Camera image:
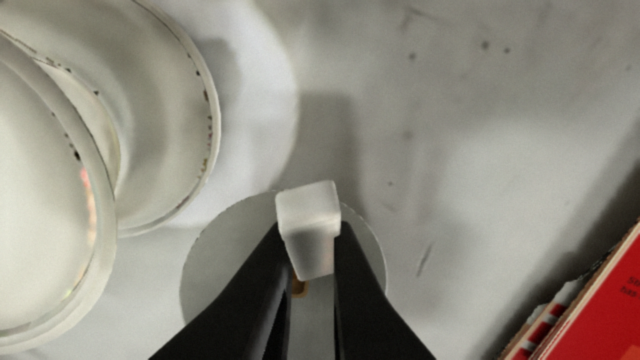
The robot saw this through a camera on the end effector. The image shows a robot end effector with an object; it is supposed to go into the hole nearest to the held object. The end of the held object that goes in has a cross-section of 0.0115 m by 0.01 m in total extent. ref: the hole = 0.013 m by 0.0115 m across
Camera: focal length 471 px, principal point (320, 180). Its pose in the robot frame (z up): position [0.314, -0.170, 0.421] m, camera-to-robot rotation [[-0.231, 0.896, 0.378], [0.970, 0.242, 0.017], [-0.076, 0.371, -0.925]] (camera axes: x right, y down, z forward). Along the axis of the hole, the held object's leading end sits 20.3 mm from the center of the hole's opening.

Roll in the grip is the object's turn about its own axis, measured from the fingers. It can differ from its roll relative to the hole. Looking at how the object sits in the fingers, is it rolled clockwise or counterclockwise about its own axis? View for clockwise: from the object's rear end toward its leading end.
counterclockwise
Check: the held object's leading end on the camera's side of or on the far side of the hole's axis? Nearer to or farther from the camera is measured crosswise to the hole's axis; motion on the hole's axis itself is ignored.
camera's side
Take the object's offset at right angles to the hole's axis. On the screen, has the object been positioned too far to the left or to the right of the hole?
It has been positioned too far to the right.
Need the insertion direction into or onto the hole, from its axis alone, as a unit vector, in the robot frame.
[0.81, 0.20, -0.56]
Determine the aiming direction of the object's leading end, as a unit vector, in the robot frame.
[0.81, 0.21, -0.55]
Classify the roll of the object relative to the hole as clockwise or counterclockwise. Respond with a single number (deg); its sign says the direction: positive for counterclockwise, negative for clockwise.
13
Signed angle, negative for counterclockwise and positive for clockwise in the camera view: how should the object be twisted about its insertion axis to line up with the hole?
13°
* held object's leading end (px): (314, 262)
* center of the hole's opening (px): (282, 275)
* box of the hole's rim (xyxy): [257, 255, 307, 295]
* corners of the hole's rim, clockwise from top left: (262, 255), (307, 257), (304, 295), (257, 293)
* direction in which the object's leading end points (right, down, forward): [0.06, 0.57, 0.82]
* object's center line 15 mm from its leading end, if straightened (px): (309, 232)
